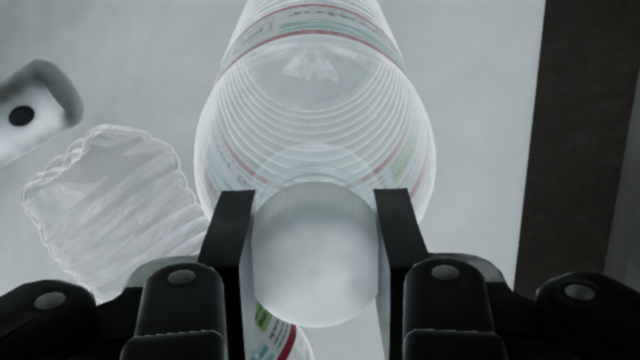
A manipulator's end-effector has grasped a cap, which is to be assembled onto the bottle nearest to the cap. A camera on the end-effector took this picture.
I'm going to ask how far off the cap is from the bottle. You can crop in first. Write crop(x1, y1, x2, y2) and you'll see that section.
crop(230, 140, 450, 360)
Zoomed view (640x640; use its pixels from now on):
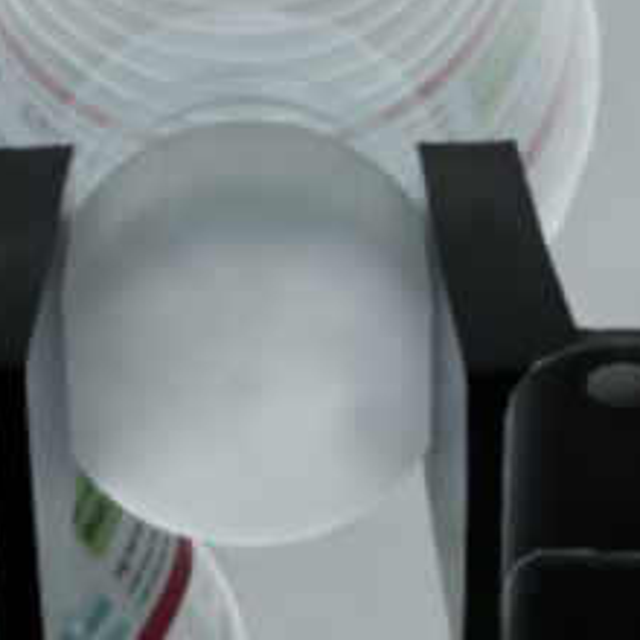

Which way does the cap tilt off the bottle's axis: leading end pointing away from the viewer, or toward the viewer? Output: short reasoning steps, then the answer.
If it were straight, the cap would be seen about 29° from end-on
It's seen about 27° from end-on
Its back end leans 29 - 27 = 2° toward the viewer, so its leading end points away from the viewer
So: away

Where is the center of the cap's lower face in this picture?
x=249, y=300

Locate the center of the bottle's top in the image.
x=248, y=254

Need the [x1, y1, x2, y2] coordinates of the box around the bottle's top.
[56, 77, 440, 418]

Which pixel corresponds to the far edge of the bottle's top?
x=252, y=420

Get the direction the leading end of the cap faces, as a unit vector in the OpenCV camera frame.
[0.00, -0.37, 0.93]

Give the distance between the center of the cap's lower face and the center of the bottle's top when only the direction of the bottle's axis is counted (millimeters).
6.6 mm

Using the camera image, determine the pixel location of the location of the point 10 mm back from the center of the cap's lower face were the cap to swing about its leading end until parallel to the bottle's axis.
x=250, y=374

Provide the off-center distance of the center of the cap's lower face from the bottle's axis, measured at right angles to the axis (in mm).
0.2 mm
